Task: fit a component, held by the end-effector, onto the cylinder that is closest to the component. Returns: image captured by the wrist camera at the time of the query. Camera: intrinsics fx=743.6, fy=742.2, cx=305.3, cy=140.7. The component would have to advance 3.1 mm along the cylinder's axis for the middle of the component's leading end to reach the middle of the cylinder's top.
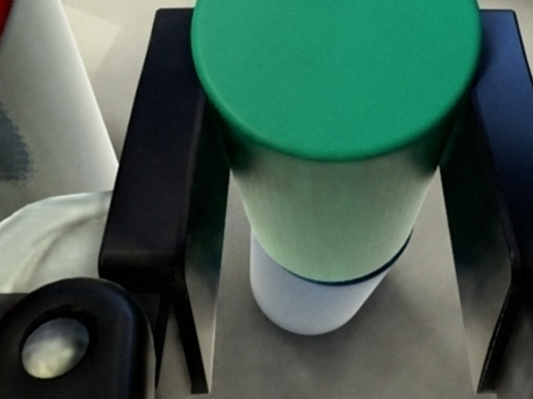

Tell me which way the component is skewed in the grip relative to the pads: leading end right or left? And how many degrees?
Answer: Right, 1 degree

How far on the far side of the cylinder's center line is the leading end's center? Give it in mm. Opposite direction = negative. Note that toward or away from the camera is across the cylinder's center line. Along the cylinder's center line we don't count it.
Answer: -0.5

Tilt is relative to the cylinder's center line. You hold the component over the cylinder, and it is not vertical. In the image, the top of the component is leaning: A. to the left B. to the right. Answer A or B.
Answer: A

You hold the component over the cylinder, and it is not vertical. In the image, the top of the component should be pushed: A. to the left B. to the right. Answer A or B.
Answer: B

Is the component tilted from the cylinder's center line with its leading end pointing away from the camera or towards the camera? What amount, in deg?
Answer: Away, 2 degrees

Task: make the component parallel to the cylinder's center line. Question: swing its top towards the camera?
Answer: No

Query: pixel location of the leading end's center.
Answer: (331,198)

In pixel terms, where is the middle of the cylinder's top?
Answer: (334,202)

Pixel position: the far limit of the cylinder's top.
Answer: (357,130)

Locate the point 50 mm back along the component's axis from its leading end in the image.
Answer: (334,65)

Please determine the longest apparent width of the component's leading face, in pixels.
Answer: 170 px

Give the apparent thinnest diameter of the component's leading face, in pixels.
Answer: 160 px

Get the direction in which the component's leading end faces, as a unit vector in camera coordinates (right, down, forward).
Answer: [0.03, 0.37, 0.93]

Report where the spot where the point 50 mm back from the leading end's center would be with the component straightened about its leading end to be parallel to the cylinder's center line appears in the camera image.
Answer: (375,59)
